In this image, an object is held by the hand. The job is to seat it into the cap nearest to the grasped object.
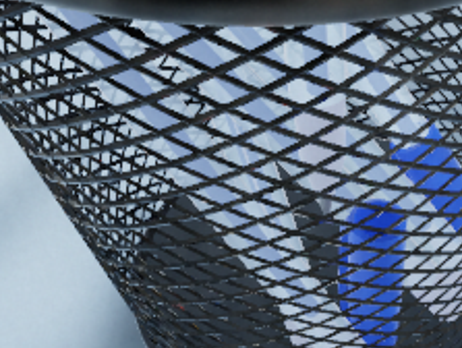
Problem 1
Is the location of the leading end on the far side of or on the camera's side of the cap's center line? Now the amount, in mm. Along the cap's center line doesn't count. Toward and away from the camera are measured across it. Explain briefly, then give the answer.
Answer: Leading end at (327, 216), cap at (378, 218)
Gap along the axis ≈ 1.2 mm
Pushed straight in, it lands at (327, 222)
Its miss has a component of 2.4 px towards the camera
Scale that way ≈ 4.7 px/mm
Offset = 2.4 / 4.7 = 0.5 mm
=> Camera's side, 0.5 mm
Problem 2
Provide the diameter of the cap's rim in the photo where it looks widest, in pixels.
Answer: 47 px
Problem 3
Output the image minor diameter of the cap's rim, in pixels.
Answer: 35 px
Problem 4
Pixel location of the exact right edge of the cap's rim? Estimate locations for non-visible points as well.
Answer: (401, 218)
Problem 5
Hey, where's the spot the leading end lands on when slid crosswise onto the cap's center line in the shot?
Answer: (378, 213)
